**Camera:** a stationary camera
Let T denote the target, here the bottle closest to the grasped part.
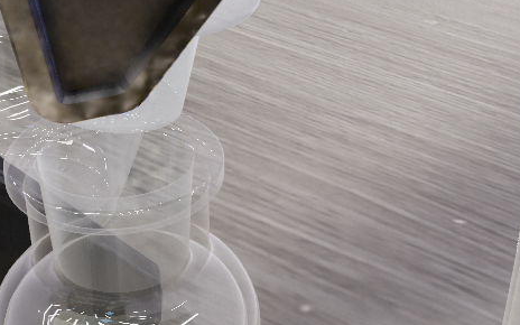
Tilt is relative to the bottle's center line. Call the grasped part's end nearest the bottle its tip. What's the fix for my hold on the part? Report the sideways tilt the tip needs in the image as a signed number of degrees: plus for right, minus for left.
8.6°
